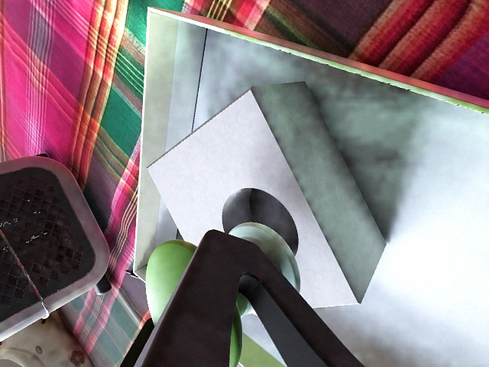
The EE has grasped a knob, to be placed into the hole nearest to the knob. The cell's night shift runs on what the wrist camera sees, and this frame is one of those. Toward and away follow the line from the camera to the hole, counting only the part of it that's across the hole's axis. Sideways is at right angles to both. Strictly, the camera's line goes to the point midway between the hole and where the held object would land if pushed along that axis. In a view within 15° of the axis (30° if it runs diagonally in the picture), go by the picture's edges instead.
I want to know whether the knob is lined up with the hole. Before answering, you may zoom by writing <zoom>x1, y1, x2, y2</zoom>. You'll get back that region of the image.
<zoom>170, 107, 430, 367</zoom>
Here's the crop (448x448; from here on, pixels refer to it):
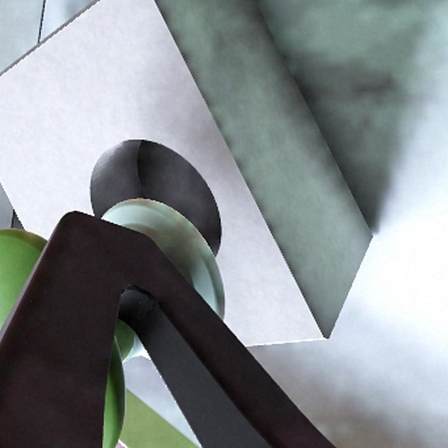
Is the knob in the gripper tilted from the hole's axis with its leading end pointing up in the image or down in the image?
down
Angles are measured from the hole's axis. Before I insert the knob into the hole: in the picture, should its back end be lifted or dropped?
Dropped
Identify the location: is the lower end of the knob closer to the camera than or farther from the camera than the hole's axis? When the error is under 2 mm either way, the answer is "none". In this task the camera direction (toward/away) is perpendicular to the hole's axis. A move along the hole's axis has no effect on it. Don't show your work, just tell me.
closer
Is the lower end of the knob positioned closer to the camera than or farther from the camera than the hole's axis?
closer
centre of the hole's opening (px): [150, 212]
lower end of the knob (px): [154, 278]
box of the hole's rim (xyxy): [89, 139, 221, 281]
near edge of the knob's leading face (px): [206, 237]
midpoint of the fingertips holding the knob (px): [47, 306]
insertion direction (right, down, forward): [0.56, -0.30, 0.77]
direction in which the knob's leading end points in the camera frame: [0.65, -0.13, 0.75]
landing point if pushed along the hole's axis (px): [190, 243]
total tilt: 11°
